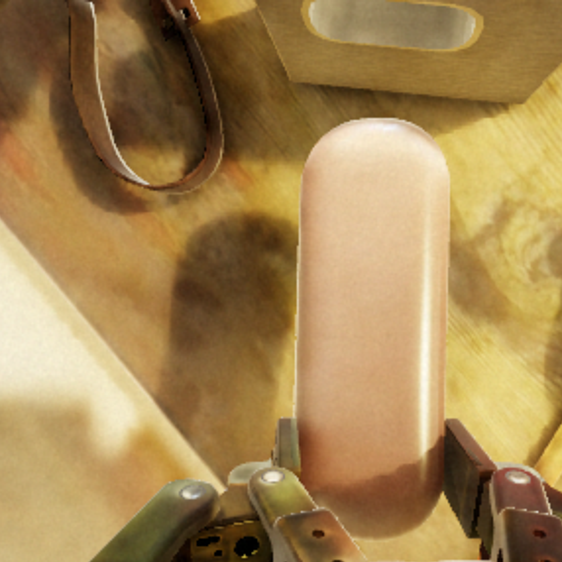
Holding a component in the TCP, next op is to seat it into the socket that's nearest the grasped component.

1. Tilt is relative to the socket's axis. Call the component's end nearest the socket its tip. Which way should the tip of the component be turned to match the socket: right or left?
Right

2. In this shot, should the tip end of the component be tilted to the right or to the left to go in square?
It should be tilted to the right.

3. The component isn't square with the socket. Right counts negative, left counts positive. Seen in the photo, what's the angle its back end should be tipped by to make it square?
6°

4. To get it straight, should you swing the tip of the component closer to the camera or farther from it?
closer

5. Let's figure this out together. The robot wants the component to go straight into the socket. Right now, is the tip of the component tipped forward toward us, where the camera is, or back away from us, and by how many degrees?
Back away from us, 15 degrees.

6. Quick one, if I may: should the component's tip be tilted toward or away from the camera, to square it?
Toward
